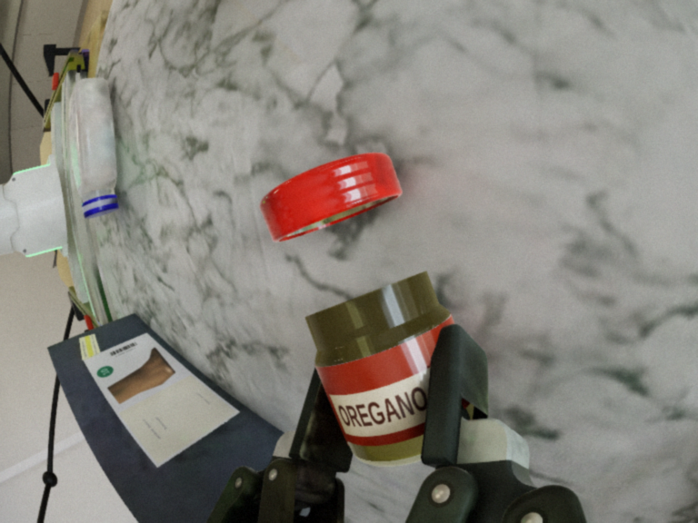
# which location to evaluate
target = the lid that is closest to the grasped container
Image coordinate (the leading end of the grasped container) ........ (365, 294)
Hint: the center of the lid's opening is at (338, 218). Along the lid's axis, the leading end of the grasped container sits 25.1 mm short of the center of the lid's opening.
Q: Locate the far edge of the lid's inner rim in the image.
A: (339, 221)
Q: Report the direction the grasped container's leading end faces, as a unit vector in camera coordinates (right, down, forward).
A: [-0.35, -0.93, 0.13]
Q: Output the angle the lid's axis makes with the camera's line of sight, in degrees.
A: 86.1 deg
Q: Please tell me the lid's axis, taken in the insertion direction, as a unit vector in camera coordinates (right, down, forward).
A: [-0.35, -0.93, -0.06]
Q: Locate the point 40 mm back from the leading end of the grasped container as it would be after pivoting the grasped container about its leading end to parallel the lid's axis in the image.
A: (406, 401)
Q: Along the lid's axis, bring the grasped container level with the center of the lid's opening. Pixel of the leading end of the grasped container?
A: (336, 218)
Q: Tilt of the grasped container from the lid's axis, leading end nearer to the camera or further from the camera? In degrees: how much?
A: further, 11.0 deg
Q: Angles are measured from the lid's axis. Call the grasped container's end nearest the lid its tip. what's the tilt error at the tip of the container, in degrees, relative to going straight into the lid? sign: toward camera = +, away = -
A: -11.0°
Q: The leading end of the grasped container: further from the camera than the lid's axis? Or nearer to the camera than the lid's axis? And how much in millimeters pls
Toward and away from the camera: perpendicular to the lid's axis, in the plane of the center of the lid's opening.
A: Can't tell exactly from this view: somewhere between 11 mm nearer and 8 mm further. I'd look again from closer, or from another side.
